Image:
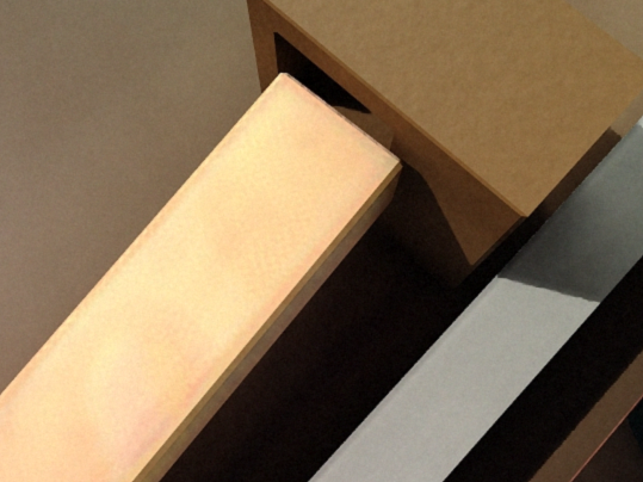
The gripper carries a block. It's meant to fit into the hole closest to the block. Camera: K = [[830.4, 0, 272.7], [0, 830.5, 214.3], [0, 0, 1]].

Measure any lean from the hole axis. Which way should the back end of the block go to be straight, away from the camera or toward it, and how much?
Toward the camera, 2 degrees.
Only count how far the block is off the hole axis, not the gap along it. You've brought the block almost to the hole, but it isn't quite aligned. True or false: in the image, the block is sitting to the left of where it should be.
False
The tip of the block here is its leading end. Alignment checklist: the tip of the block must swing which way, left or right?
right
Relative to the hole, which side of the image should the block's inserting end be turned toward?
Right
